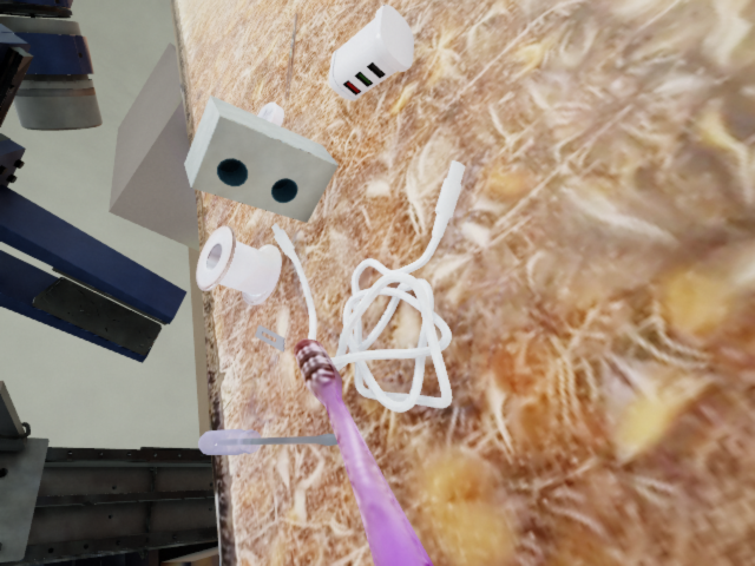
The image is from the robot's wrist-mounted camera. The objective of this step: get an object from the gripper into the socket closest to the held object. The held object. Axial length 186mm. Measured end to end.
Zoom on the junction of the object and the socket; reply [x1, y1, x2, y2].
[110, 110, 550, 550]
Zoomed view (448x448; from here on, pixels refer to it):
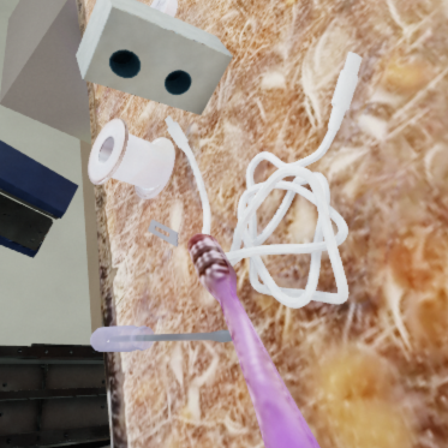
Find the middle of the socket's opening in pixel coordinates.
(125, 64)
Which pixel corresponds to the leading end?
(200, 239)
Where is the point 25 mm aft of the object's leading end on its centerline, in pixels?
(217, 276)
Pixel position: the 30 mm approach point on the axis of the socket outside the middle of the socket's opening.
(134, 86)
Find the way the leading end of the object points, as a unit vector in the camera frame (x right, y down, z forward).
[-0.38, -0.43, 0.82]
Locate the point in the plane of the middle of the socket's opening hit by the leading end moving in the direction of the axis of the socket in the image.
(126, 69)
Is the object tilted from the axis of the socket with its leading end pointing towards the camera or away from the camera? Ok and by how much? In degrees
14.0 degrees away
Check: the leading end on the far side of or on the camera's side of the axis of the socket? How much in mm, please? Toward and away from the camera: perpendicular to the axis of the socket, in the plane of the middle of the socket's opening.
3.8 mm to the far side
